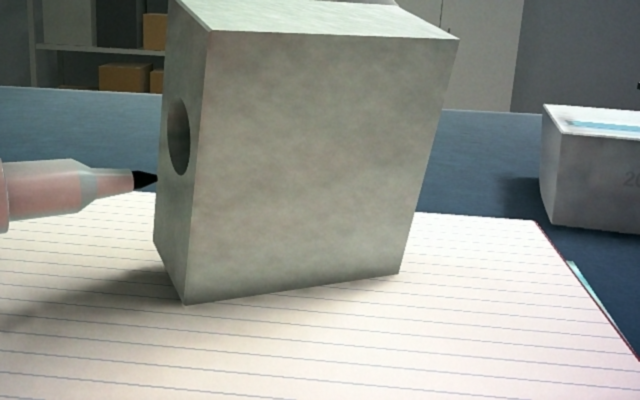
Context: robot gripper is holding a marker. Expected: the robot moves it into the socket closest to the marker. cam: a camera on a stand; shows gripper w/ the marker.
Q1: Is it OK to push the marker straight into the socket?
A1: Not yet. Tilt the marker's rear end 3.9 degrees away from the camera, pivoting on its leading end. Move the marker 9.4 mm up in the image and 2.3 mm away from the camera. Then guide it straight in.
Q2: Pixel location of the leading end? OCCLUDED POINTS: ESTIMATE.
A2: (156, 178)
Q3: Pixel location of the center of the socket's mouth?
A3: (178, 135)
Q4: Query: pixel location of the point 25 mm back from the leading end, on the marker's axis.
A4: (38, 189)
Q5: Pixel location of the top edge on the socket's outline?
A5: (175, 95)
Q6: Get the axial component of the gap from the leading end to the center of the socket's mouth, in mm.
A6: 6.3 mm
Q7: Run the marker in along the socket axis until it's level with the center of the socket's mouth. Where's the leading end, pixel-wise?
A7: (183, 176)
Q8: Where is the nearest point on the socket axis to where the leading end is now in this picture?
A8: (151, 136)
